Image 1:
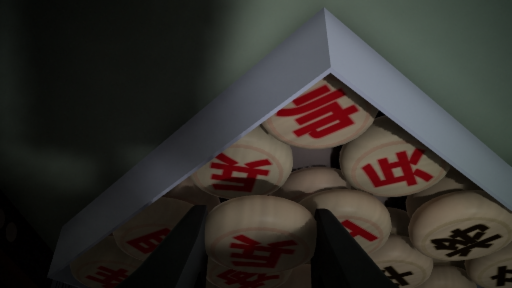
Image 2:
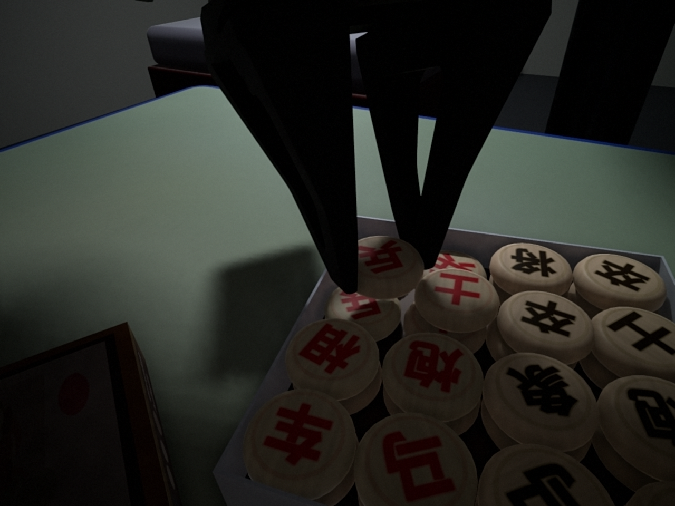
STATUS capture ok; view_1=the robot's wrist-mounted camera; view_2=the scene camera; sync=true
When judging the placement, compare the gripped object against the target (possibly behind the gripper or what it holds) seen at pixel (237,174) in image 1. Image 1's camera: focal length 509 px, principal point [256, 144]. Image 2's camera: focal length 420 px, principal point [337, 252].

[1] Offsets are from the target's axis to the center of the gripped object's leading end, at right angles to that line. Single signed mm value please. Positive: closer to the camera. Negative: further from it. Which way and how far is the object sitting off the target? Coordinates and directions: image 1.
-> -2.4
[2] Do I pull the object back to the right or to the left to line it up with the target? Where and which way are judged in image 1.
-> left
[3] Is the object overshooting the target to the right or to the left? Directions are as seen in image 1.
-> right
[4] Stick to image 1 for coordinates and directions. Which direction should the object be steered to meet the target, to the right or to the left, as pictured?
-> It should be steered to the left.
